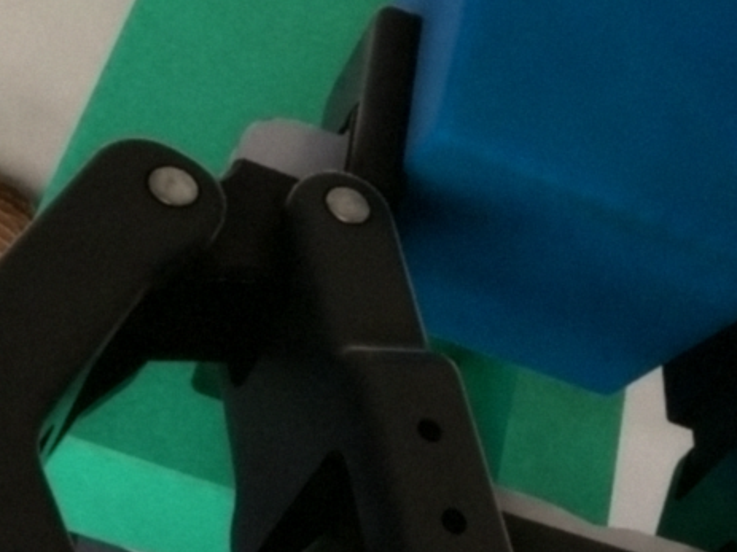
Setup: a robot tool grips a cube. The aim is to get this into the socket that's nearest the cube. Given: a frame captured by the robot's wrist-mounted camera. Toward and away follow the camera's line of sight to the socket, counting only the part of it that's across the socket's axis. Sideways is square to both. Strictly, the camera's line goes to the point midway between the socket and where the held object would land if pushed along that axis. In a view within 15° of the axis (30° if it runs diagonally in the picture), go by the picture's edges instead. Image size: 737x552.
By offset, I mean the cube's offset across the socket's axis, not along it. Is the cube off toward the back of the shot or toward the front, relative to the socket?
Toward the back

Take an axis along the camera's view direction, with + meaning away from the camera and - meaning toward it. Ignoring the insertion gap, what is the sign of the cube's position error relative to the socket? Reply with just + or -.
+
